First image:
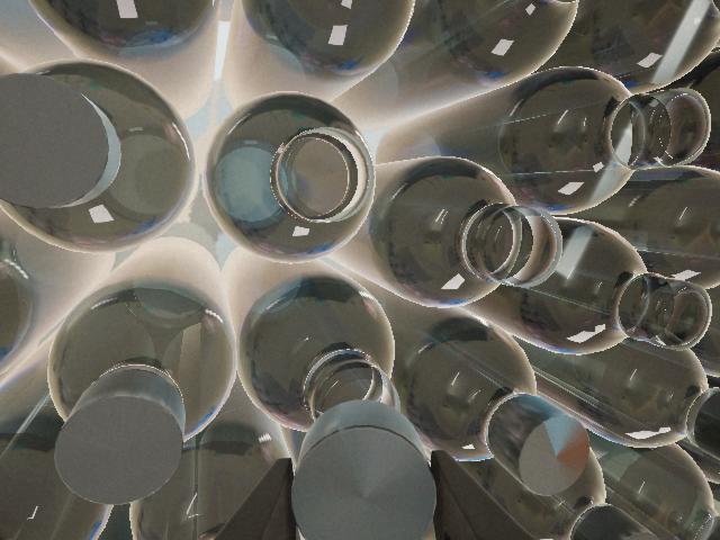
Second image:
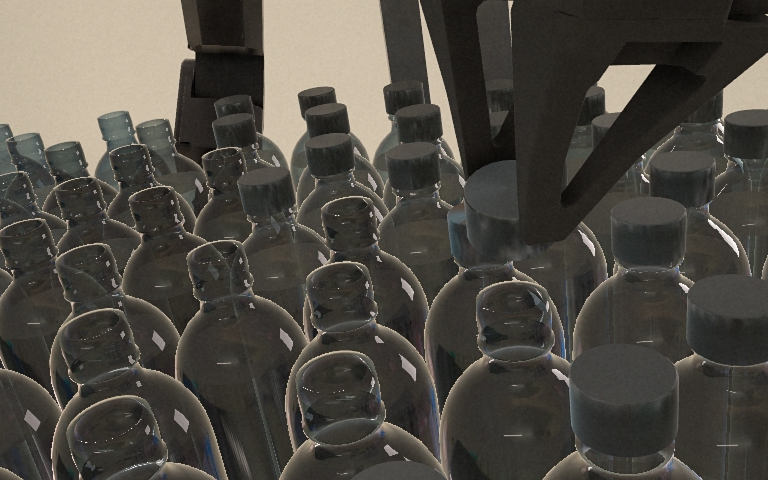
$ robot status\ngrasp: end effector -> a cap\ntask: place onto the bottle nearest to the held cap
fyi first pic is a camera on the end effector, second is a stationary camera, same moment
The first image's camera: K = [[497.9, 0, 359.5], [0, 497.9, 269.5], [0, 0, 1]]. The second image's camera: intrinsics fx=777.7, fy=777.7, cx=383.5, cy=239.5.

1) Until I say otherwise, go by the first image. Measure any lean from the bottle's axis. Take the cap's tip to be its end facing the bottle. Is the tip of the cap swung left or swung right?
It's swung right.

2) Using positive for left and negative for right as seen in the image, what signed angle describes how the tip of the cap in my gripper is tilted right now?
-16°

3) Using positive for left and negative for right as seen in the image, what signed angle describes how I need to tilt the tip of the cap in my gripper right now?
16°

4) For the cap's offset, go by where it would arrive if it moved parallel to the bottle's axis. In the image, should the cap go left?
No

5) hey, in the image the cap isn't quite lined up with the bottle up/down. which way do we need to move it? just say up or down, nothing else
down

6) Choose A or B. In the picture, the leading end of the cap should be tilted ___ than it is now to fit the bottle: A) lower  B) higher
B
